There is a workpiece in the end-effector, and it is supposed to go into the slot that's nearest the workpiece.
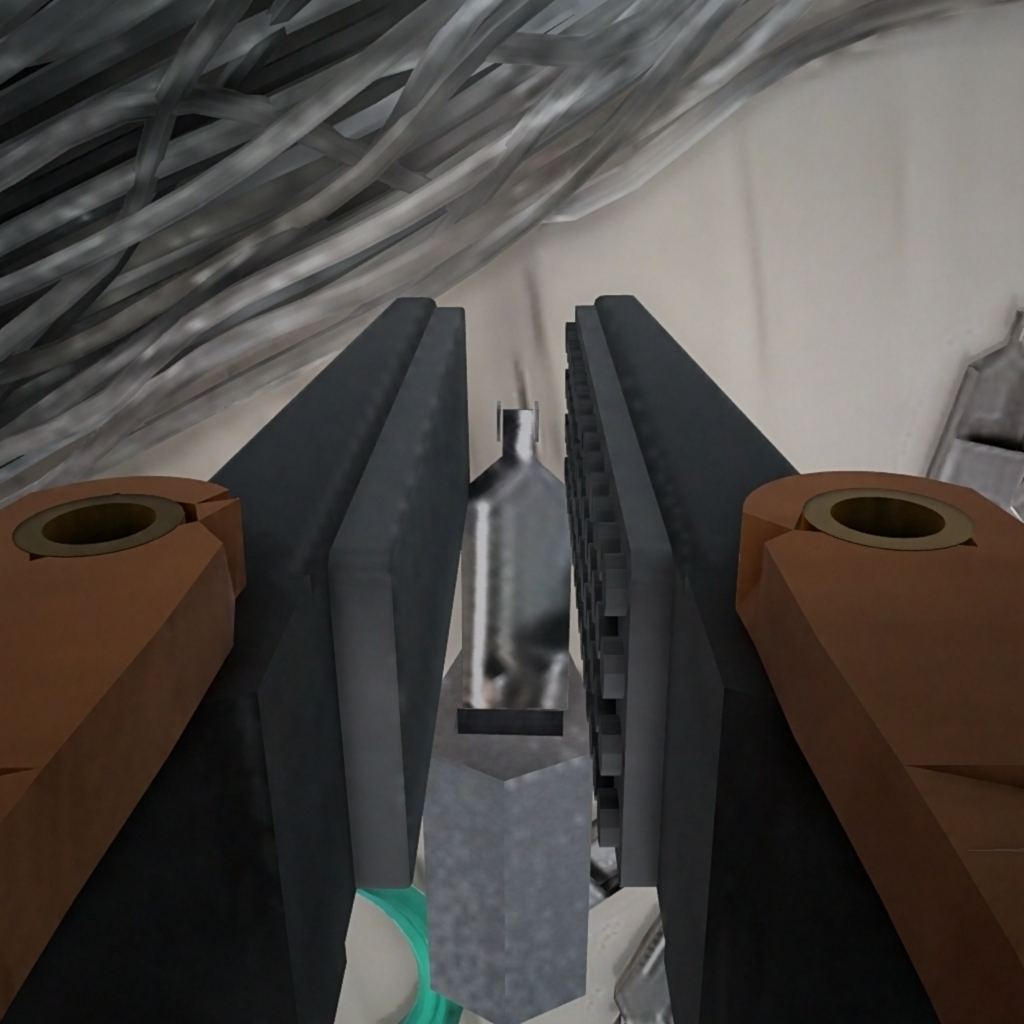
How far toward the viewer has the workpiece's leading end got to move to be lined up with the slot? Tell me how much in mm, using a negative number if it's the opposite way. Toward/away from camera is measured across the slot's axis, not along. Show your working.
Leading end at (515, 699), slot at (509, 722)
Gap along the axis ≈ 2.8 mm
Pushed straight in, it lands at (515, 719)
Its miss has a component of 2.2 px away from the viewer
Scale that way ≈ 4.86 px/mm
Offset = 2.2 / 4.86 = 0.5 mm
So: 0.5
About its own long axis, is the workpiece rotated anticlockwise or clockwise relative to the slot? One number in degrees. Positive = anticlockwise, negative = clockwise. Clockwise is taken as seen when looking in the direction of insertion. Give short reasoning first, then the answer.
Across its leading end, its midline runs from (463, 699) to (566, 699)
Matched to the slot, that would run from (463, 698) to (566, 701)
So it's rolled about 3° anticlockwise
So: 3
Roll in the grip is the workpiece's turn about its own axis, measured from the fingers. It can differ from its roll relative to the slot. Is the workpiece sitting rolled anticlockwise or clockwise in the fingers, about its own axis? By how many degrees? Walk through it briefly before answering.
Across its leading end, its midline runs from (463, 699) to (566, 699)
Square in the fingers, that would run from (463, 698) to (566, 700)
So it's rolled about 1° anticlockwise
So: anticlockwise, 1 degree
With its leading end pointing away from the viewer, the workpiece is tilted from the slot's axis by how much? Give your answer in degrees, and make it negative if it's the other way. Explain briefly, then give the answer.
If it were straight, the workpiece would be seen about 57° from end-on
It's seen about 61° from end-on
Its tail end leans 61 - 57 = 4° away from the viewer, so its leading end points toward the viewer
So: -4
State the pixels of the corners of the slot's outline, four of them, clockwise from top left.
(457, 708), (563, 711), (563, 736), (452, 733)
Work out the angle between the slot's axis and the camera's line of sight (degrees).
56 degrees
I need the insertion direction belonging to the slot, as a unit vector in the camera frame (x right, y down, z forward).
[0.00, 0.92, 0.38]
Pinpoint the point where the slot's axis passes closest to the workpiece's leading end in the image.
(509, 701)
